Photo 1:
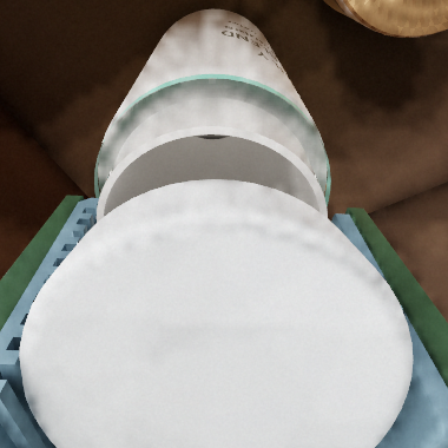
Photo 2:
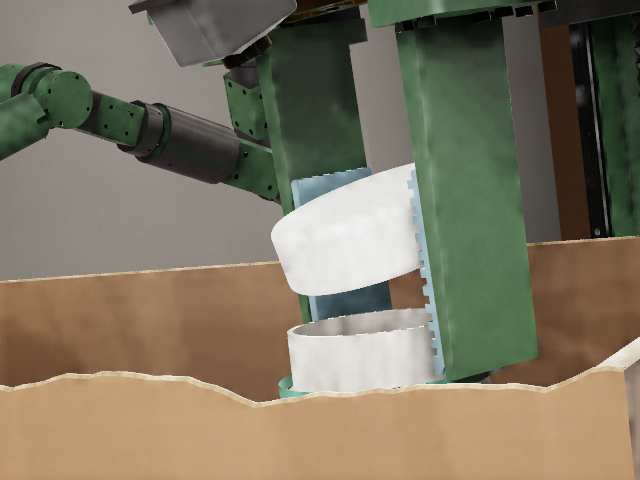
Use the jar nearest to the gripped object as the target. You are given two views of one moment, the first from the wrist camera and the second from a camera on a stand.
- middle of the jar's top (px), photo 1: [211, 238]
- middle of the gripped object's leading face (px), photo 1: [213, 325]
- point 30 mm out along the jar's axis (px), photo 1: [209, 389]
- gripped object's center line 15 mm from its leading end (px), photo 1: [214, 396]
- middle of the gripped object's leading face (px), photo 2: [390, 254]
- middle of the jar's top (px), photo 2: [376, 321]
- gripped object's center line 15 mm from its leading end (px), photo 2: [369, 196]
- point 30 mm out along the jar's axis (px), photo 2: [362, 196]
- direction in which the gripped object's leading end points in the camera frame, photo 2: [0.34, 0.92, 0.20]
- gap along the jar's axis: 15.2 mm
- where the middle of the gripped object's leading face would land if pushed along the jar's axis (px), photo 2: [397, 317]
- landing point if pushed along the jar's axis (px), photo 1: [213, 263]
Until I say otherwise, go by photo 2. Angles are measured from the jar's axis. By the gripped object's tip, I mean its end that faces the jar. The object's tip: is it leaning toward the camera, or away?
away
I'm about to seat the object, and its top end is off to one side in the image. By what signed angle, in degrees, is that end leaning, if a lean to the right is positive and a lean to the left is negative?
-13°
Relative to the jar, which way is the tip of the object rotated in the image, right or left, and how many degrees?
Right, 13 degrees
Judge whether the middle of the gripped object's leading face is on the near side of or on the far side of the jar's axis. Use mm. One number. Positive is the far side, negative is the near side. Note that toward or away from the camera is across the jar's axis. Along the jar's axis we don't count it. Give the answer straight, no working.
+4.2
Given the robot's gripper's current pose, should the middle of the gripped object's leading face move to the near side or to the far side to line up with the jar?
near side
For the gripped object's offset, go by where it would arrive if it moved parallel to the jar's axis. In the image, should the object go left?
Yes
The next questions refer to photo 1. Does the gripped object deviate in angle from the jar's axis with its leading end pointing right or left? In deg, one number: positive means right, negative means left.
-1
